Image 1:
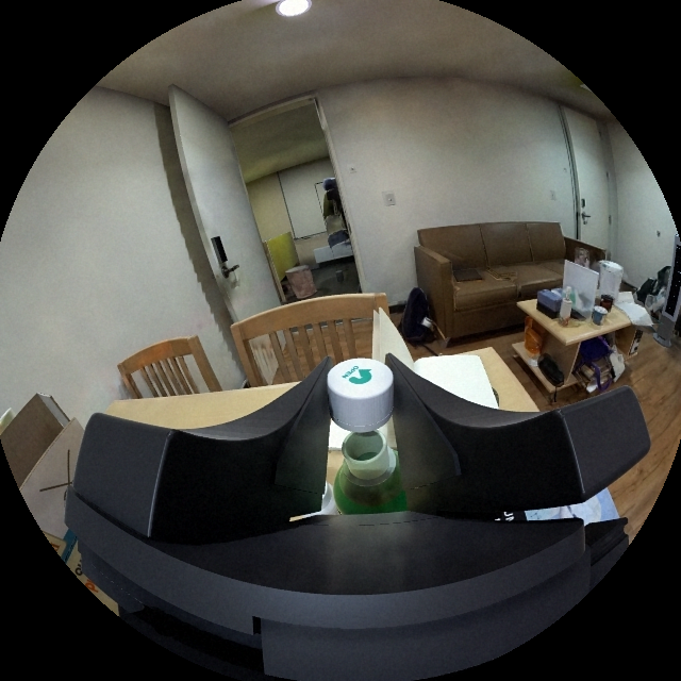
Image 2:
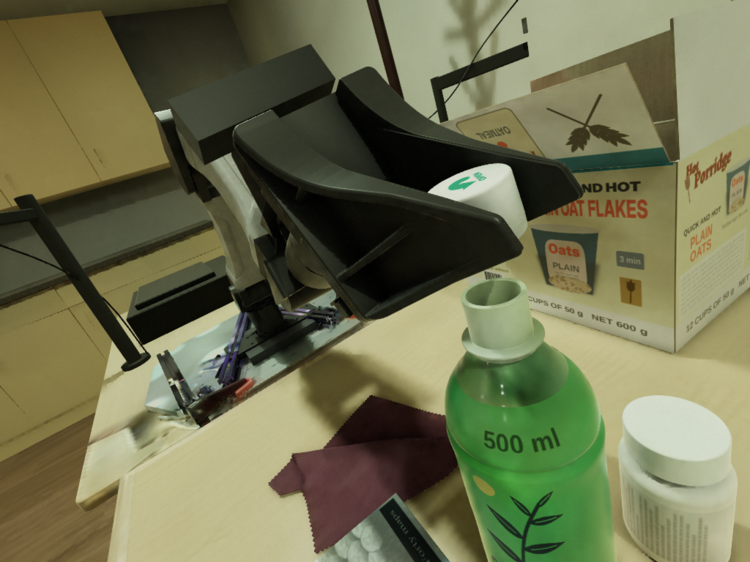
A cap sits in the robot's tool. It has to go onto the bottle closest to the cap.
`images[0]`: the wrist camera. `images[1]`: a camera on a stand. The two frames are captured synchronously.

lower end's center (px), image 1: [361, 408]
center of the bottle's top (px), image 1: [363, 444]
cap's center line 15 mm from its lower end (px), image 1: [360, 385]
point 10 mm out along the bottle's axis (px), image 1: [360, 433]
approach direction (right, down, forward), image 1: [0.23, 0.85, 0.48]
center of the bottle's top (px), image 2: [492, 291]
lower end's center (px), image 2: [481, 235]
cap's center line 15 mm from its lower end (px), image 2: [469, 197]
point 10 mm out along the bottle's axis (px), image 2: [487, 269]
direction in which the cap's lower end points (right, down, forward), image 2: [0.41, 0.80, 0.43]
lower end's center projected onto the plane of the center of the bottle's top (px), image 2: [494, 296]
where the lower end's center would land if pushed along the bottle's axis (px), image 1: [368, 439]

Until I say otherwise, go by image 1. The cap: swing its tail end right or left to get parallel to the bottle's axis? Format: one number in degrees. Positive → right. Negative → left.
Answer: -9

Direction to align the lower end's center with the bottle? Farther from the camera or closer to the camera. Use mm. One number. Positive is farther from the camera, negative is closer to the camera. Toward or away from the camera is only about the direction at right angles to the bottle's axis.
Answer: -2.8
